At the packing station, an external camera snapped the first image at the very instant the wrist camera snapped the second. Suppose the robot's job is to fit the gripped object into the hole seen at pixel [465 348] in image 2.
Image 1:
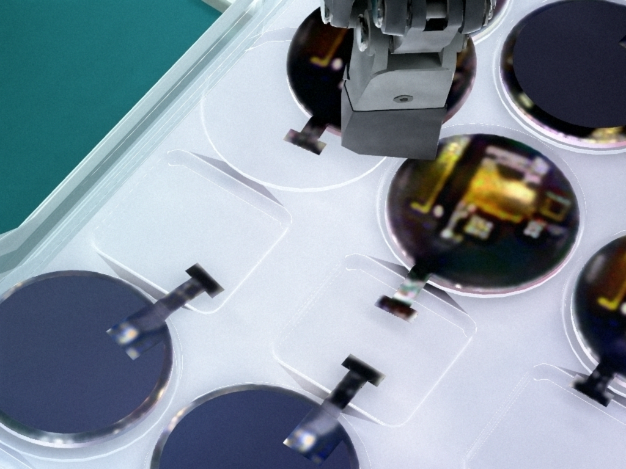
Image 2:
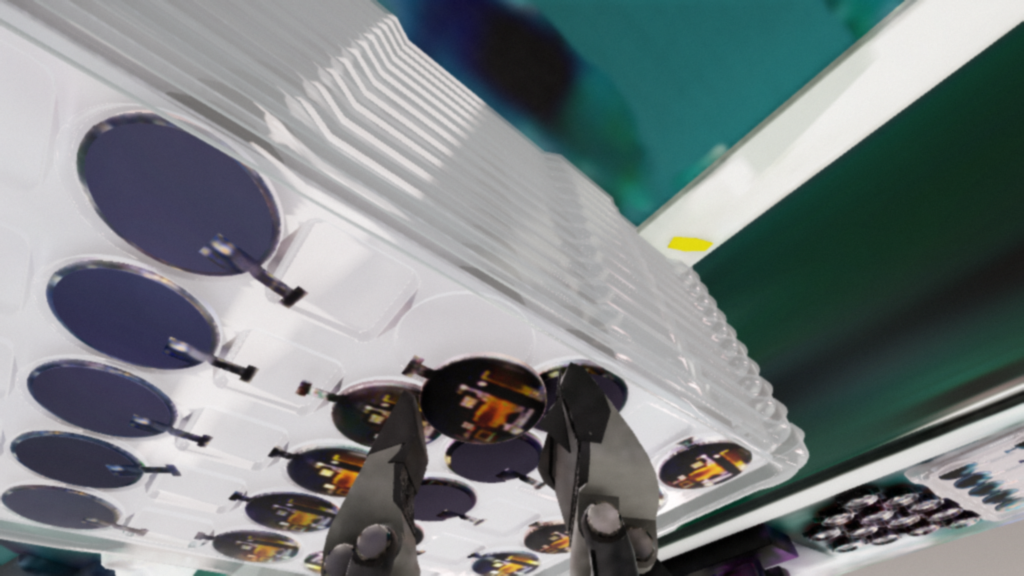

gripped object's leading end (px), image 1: [381, 67]
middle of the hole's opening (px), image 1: [302, 105]
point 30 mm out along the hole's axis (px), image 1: [307, 25]
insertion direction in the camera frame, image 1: [-0.04, 0.58, 0.82]
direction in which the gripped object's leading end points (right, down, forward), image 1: [0.05, 0.56, 0.83]
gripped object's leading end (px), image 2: [483, 397]
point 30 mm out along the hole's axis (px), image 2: [462, 424]
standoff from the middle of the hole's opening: 7 mm
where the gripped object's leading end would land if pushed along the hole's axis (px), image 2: [483, 383]
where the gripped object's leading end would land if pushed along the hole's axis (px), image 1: [379, 85]
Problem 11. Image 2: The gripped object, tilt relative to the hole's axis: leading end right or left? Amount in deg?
1 deg right
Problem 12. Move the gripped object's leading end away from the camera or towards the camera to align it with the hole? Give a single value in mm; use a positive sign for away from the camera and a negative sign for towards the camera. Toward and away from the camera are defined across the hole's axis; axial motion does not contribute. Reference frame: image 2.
-19
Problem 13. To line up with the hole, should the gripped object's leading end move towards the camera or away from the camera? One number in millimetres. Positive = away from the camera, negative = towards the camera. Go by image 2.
-19
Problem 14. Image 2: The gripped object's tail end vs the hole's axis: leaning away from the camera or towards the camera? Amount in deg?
5 deg towards
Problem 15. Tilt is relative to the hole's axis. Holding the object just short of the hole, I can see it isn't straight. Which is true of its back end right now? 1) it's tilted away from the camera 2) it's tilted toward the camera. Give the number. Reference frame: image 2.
2
